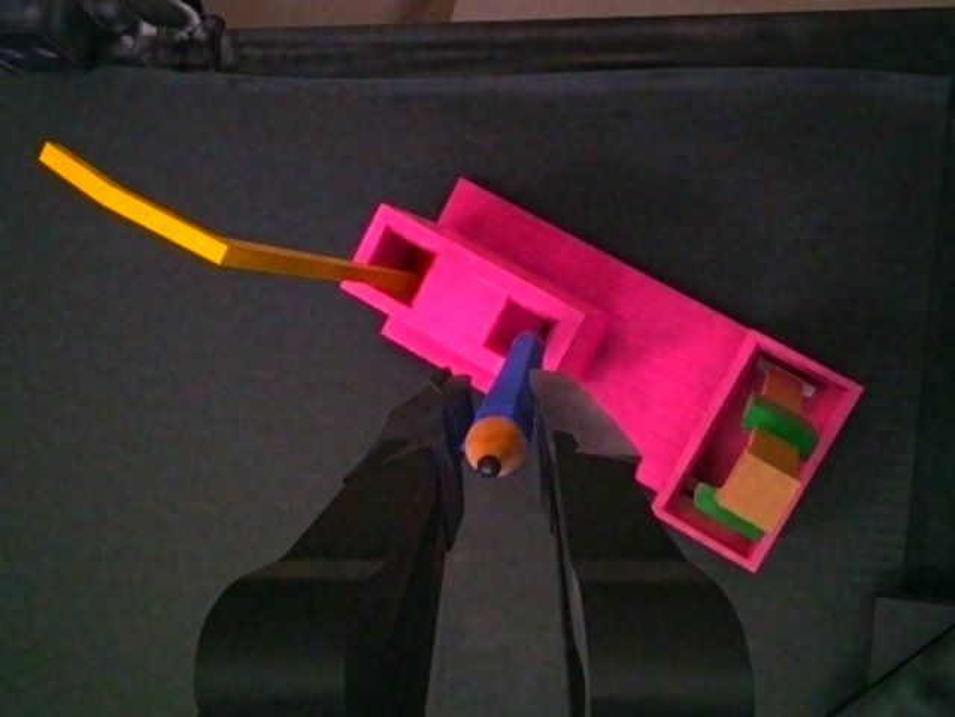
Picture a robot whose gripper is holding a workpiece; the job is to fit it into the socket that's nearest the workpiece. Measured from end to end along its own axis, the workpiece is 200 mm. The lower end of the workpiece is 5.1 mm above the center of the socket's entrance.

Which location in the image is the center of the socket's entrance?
(520, 333)
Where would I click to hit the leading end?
(528, 345)
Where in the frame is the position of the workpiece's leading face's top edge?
(528, 330)
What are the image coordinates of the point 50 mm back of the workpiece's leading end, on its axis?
(523, 361)
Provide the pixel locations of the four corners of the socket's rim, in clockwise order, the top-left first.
(509, 294), (558, 322), (531, 372), (482, 345)
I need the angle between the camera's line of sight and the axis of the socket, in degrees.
12 deg
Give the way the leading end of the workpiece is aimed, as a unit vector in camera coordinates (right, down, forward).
[0.08, -0.10, 0.99]
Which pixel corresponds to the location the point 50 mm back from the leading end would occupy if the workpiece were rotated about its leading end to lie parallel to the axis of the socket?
(495, 348)
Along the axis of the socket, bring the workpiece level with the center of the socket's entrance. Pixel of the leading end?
(531, 345)
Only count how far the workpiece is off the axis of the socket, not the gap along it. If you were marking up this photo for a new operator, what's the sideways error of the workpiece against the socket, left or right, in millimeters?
Right, 4.0 mm
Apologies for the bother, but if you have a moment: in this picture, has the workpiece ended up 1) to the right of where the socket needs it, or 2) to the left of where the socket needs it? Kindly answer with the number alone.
1
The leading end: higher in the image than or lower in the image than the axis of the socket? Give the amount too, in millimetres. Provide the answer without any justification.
Lower, 4.0 mm
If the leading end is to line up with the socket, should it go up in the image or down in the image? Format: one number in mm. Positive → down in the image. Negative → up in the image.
-4.0
